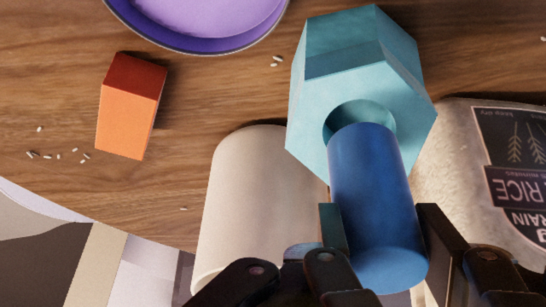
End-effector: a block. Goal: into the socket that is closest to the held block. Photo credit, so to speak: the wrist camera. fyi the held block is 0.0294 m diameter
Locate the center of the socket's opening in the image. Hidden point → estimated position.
(358, 132)

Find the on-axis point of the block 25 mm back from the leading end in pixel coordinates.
(369, 193)

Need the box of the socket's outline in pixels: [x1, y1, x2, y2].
[322, 99, 395, 163]

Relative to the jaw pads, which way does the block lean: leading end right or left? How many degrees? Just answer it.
1° left

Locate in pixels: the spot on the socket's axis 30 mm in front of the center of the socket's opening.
(365, 169)

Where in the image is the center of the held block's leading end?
(361, 147)

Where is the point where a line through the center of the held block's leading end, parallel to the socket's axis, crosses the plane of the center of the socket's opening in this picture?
(358, 132)

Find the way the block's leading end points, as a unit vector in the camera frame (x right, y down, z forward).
[0.01, -0.70, 0.71]

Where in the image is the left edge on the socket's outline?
(322, 138)

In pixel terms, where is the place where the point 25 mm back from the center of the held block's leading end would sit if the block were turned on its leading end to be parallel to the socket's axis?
(367, 181)

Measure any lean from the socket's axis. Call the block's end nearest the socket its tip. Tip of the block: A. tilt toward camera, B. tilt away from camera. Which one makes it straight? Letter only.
B

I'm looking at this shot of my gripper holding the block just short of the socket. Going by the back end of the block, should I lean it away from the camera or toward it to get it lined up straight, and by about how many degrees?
Toward the camera, 14°
